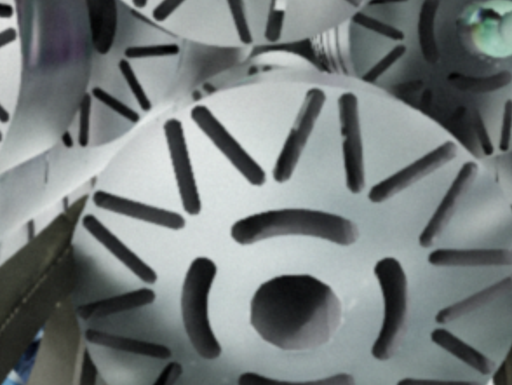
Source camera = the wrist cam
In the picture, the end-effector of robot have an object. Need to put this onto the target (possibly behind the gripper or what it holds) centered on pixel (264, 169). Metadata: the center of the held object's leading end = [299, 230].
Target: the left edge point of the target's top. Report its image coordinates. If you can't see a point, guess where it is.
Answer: [158, 166]

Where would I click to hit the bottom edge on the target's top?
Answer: [266, 267]

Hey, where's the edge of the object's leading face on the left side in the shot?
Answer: [138, 223]

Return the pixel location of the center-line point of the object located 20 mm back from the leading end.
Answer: [297, 264]

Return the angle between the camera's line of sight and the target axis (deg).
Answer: 15

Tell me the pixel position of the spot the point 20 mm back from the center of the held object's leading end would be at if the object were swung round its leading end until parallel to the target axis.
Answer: [299, 266]

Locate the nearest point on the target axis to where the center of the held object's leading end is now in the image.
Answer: [245, 240]

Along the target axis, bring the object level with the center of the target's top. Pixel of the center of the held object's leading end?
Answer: [299, 162]

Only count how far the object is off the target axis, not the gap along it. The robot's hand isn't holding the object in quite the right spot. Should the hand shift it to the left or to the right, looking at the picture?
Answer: It should shift it to the left.

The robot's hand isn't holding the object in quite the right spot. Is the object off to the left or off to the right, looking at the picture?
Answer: It's off to the right.

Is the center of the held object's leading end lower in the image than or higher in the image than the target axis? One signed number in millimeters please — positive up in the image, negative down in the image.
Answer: 2.7

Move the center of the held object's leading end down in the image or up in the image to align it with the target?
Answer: Down

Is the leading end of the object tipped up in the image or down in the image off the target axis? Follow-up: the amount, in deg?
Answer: 1 degree down
